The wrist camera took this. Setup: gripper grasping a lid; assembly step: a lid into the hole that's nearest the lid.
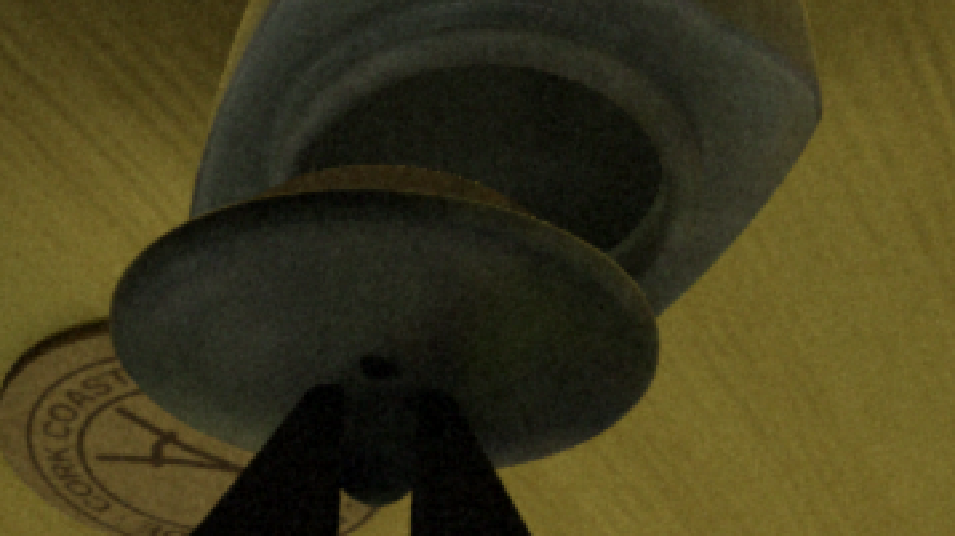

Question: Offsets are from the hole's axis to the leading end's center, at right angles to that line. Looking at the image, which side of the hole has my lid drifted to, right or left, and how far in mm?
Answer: Left, 10.2 mm
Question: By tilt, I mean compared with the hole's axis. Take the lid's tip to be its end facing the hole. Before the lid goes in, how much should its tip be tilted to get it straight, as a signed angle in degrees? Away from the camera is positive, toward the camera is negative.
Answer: +10°
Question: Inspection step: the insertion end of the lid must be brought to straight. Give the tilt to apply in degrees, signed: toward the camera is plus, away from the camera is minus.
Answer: -10°
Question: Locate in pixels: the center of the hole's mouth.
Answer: (487, 214)
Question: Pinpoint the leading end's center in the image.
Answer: (391, 265)
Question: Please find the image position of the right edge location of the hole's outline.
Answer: (670, 224)
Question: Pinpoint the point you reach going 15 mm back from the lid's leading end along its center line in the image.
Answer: (382, 391)
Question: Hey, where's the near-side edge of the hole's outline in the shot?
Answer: (501, 66)
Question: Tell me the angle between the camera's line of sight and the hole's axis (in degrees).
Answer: 44
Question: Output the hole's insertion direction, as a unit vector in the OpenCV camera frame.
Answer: [0.04, -0.71, 0.70]
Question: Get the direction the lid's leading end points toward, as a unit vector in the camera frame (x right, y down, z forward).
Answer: [0.04, -0.83, 0.56]
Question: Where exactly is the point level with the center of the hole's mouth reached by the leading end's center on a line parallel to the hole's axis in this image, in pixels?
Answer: (396, 213)
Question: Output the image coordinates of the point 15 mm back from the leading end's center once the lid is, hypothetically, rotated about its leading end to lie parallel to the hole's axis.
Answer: (381, 376)
